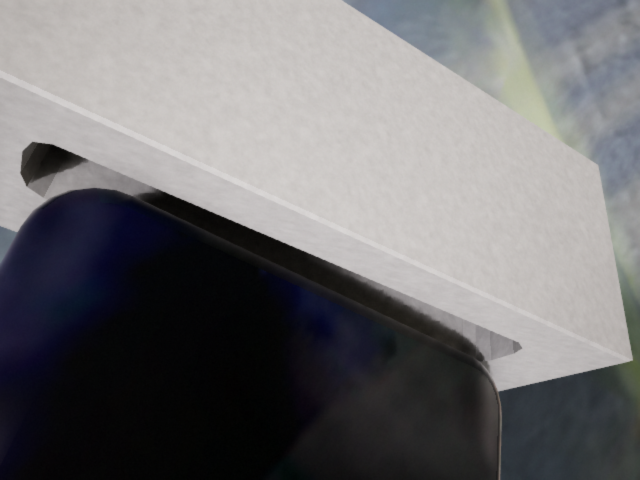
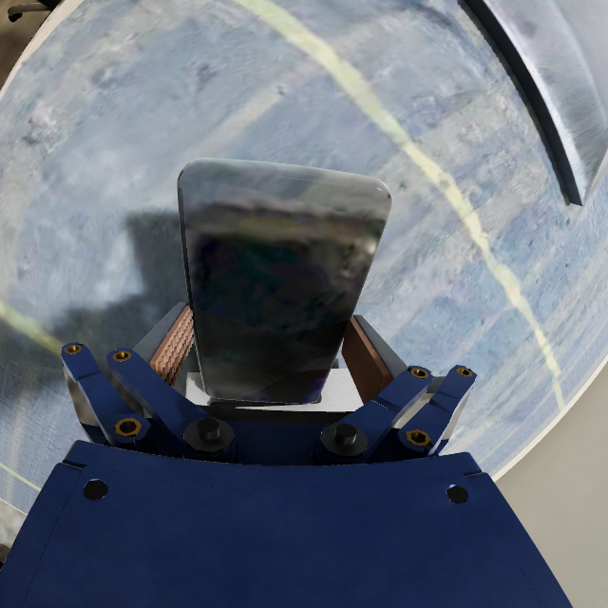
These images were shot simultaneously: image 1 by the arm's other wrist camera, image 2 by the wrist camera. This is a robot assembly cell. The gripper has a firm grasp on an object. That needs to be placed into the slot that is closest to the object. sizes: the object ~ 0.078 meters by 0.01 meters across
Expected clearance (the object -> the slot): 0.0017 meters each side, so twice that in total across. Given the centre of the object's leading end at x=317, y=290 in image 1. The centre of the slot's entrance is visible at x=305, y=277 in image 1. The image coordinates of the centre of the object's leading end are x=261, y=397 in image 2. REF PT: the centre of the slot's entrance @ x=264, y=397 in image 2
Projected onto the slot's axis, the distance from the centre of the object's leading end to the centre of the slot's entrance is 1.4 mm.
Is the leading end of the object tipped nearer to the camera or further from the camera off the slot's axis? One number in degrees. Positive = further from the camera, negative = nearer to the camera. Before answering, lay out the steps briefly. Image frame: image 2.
If it were straight, the object would be seen about 24° from end-on
It's seen about 28° from end-on
Its rear end leans 28 - 24 = 4° further from the camera, so its leading end points nearer to the camera
=> -4
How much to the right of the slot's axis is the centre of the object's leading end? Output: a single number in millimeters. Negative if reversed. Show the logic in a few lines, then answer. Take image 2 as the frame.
Leading end at x=261, y=397, slot at x=264, y=397
Gap along the axis ≈ 1.4 mm
Pushed straight in, it lands at x=261, y=397
Its miss has a component of 3.0 px to the left
Scale that way ≈ 1.44 px/mm
Offset = 3.0 / 1.44 = 2.1 mm
=> -2.1
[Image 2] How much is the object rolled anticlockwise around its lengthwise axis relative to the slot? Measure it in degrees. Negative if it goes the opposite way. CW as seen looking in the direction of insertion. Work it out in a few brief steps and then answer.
Across its leading end, its midline runs from x=211, y=393 to x=311, y=399
Matched to the slot, that would run from x=211, y=397 to x=310, y=394
So it's rolled about 6° clockwise
=> -6
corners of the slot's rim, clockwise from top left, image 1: x=24, y=132, x=532, y=348, x=475, y=365, x=18, y=188
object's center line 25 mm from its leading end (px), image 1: x=279, y=467
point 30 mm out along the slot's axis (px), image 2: x=267, y=378
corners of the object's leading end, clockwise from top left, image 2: x=212, y=387, x=311, y=393, x=311, y=404, x=210, y=398
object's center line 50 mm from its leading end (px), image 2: x=265, y=355
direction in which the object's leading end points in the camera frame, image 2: [-0.15, 0.70, 0.70]
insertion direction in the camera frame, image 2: [-0.16, 0.65, 0.75]
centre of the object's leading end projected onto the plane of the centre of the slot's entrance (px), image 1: x=318, y=282
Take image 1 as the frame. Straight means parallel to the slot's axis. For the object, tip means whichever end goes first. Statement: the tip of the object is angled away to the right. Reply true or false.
true
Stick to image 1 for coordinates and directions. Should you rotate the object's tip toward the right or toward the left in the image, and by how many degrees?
Toward the left, 2°
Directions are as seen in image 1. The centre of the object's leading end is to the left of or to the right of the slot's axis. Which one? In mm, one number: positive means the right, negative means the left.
2.0
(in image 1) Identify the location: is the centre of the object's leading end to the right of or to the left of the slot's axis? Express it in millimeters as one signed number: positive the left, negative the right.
-2.0
